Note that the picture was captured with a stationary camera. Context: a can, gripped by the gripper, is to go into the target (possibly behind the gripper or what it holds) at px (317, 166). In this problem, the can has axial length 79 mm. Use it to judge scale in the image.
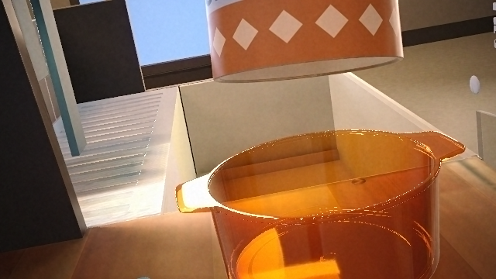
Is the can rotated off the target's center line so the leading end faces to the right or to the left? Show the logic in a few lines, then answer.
Leading end at (306, 71)
20 mm back along its center line: (300, 13)
If it were straight, that would be at (299, 13)
The difference has a component of 1.7 px to the right
At about 2.96 px/mm, that's 1.7 / 2.96 = 0.6 mm
Its rear end leans asin(0.6 / 20) = 2° that way, so its leading end points to the left
Answer: Left
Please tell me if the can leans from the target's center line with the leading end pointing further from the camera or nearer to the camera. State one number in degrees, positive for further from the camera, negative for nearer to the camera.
-16
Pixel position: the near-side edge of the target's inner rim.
(324, 214)
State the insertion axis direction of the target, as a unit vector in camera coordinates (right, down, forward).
[0.16, 0.94, 0.29]
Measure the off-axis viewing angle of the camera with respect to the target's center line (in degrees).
69
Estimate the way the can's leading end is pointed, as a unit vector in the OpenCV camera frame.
[0.11, 0.99, 0.03]
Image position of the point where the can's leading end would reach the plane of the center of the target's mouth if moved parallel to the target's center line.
(319, 165)
